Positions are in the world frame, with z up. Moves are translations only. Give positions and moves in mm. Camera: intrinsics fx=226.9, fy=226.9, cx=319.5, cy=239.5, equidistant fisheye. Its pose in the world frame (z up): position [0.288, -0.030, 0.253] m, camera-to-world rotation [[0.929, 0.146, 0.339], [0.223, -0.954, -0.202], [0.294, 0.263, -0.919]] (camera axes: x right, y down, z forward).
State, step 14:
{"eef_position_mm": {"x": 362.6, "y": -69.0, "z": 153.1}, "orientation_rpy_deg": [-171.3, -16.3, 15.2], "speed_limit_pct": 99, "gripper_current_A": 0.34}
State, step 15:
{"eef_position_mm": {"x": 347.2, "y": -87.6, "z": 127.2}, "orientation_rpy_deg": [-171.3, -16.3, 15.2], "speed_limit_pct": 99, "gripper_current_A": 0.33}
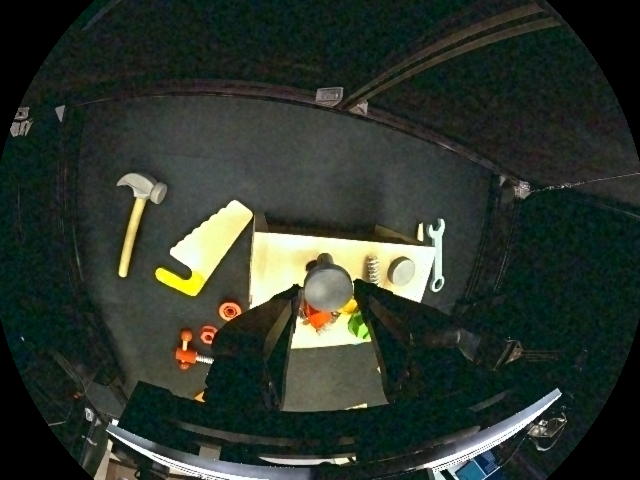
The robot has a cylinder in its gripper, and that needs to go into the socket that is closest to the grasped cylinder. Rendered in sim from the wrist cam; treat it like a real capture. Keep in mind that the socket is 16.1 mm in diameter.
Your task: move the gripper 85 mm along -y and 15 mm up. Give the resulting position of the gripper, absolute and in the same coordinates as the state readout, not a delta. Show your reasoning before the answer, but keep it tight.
Now at {"x": 347.2, "y": -87.6, "z": 127.2}
Move by {"x": 0.0, "y": -85.0, "z": 15.0}
x: 347.2 + 0.0 = 347.2
y: -87.6 - 85.0 = -172.6
z: 127.2 + 15.0 = 142.2
Answer: {"x": 347.2, "y": -172.6, "z": 142.2}
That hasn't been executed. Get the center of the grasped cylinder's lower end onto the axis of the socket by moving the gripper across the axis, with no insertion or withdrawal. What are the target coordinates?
{"x": 343.5, "y": -100.3, "z": 127.2}
